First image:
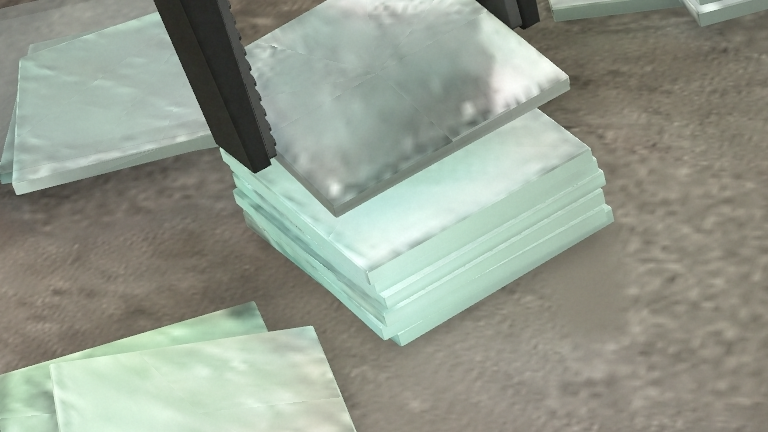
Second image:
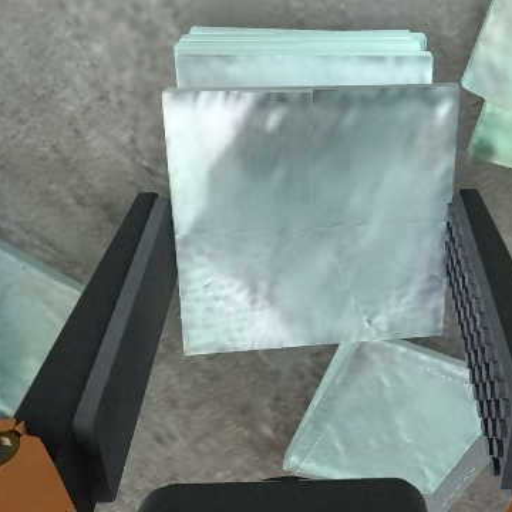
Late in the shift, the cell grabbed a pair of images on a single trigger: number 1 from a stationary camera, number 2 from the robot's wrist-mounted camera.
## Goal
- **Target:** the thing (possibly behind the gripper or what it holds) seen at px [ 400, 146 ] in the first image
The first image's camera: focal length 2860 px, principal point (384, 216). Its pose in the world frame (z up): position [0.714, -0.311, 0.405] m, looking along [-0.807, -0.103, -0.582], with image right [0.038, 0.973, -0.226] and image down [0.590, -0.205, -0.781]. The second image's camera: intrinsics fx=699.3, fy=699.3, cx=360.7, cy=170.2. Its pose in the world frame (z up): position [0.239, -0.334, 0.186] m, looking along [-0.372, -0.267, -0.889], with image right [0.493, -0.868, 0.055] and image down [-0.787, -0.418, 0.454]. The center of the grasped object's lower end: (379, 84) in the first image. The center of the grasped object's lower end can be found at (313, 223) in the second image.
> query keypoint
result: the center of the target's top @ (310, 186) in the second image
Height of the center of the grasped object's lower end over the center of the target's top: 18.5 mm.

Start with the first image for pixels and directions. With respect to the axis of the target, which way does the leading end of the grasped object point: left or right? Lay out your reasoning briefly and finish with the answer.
Leading end at (379, 84)
10 mm back along its center line: (371, 49)
If it were straight, that would be at (369, 48)
The difference has a component of 1.9 px right
At about 4.36 px/mm, that's 1.9 / 4.36 = 0.4 mm
Its back end leans asin(0.4 / 10) = 2° that way, so its leading end points left
Answer: Left
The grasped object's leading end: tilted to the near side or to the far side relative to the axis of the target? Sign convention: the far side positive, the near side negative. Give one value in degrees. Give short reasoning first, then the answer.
If it were straight, the grasped object would be seen about 57° from end-on
It's seen about 53° from end-on
Its back end leans 57 - 53 = 4° to the near side, so its leading end points to the far side
Answer: 4
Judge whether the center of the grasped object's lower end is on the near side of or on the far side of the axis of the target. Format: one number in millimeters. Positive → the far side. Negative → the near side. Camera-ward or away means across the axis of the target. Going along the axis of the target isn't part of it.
-0.2
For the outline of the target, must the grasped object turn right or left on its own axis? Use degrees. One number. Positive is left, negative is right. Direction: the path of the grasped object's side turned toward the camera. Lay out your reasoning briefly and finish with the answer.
Across its leading end, its midline runs from (260, 145) to (494, 24)
Matched to the target, that would run from (260, 145) to (494, 24)
So it's rolled about 0°
Answer: 0
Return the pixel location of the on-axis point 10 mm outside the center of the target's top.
(390, 112)
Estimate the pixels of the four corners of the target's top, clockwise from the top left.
(218, 146), (434, 31), (591, 145), (361, 273)
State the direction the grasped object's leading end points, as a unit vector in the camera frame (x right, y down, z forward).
[0.17, 0.75, 0.64]
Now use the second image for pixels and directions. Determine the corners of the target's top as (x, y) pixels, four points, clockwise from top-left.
(174, 55), (439, 55), (422, 293), (200, 298)
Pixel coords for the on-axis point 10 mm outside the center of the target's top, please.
(310, 205)
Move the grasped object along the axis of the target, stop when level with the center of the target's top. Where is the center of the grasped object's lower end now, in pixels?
(313, 186)
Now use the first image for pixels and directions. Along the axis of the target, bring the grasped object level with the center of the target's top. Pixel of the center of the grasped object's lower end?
(397, 147)
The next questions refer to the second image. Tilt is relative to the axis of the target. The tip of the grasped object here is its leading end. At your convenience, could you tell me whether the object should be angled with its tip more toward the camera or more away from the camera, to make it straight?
Toward
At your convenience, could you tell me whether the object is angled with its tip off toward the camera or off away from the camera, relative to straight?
Away
